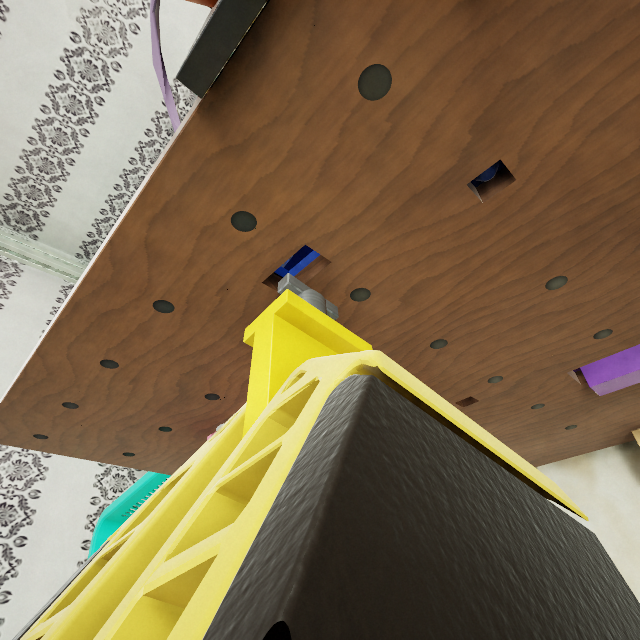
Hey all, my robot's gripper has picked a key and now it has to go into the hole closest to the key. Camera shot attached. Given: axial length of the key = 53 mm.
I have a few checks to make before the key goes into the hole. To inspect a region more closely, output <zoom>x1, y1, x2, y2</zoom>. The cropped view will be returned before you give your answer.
<zoom>180, 130, 420, 370</zoom>
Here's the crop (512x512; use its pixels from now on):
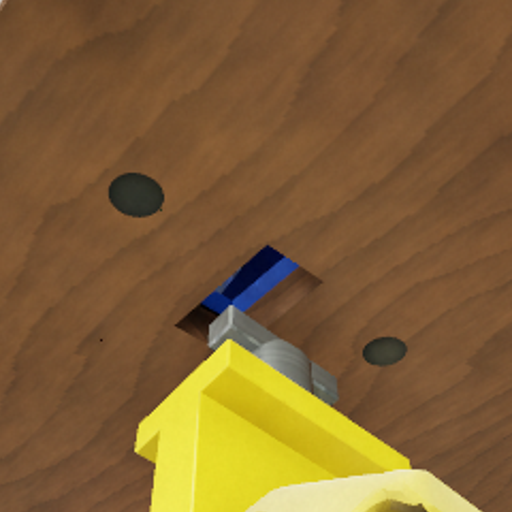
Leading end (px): (274, 352)
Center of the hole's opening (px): (247, 303)
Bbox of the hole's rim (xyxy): [175, 245, 322, 354]
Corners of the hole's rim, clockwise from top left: (175, 325), (267, 245), (322, 280), (229, 354)
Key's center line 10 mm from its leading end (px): (276, 410)
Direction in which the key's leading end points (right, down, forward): [-0.04, -0.66, 0.75]

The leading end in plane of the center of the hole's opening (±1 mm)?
No
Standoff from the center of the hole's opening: 11.7 mm
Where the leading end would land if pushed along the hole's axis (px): (271, 279)
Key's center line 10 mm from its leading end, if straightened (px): (277, 423)
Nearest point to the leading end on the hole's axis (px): (248, 376)

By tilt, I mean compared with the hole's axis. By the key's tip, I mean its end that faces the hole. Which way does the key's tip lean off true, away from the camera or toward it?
Away

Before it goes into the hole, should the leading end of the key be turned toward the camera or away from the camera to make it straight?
toward

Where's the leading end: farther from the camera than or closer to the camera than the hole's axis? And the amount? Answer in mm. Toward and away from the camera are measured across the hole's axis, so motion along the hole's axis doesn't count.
4.1 mm closer

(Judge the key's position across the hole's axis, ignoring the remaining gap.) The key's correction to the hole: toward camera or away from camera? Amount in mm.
Away from camera, 4.1 mm.

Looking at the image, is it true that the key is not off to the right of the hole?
No

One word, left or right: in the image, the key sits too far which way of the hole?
right
